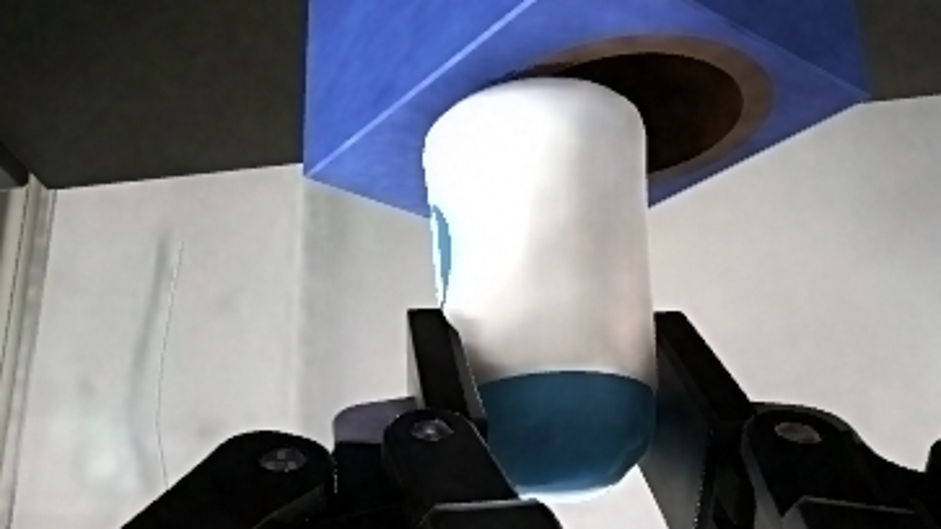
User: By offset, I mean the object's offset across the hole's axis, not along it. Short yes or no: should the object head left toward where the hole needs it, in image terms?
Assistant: No

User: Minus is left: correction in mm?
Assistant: 14 mm
